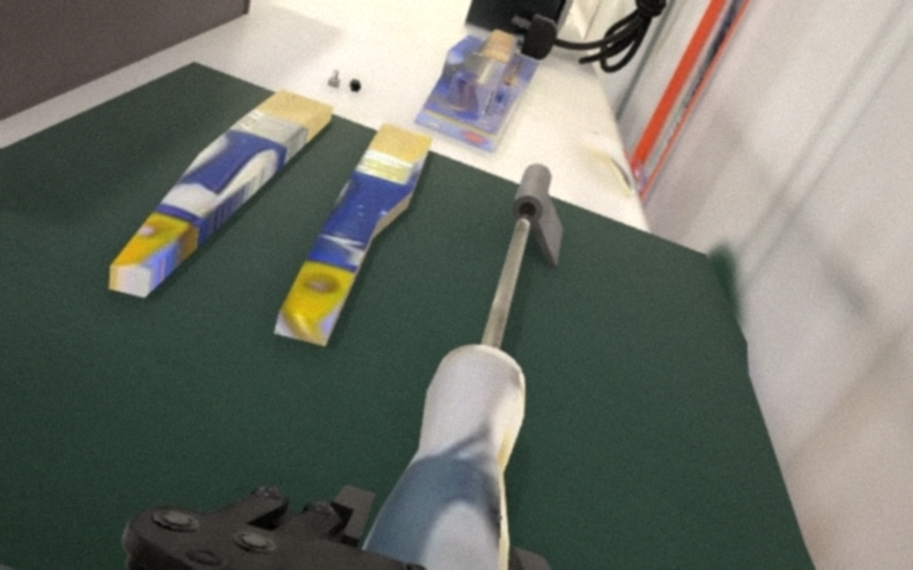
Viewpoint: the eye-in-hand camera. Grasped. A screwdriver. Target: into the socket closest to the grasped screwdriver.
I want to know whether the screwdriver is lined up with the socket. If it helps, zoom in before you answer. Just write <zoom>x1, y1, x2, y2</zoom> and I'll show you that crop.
<zoom>430, 150, 580, 300</zoom>
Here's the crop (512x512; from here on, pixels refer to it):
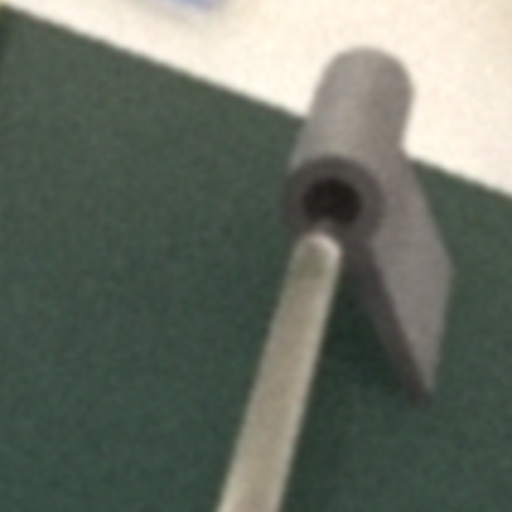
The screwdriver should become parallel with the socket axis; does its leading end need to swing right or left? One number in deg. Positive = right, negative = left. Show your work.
Leading end at [325, 224]
50 mm back along its center line: [282, 405]
If it were straight, that would be at [274, 396]
The difference has a component of 9.9 px right
At about 8.85 px/mm, that's 9.9 / 8.85 = 1.1 mm
Its back end leans asin(1.1 / 50) = 1° that way, so its leading end points left
Final answer: 1
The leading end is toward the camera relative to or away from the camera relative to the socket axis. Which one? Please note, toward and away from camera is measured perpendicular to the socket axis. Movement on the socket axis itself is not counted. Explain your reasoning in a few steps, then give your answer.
Leading end at [325, 224], socket at [332, 204]
Gap along the axis ≈ 3.1 mm
Pushed straight in, it lands at [328, 215]
Its miss has a component of 11.1 px away from the camera
Scale that way ≈ 6.97 px/mm
Offset = 11.1 / 6.97 = 1.6 mm
Final answer: away
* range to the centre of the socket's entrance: 30.7 cm
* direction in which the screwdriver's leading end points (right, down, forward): [0.19, -0.50, 0.85]
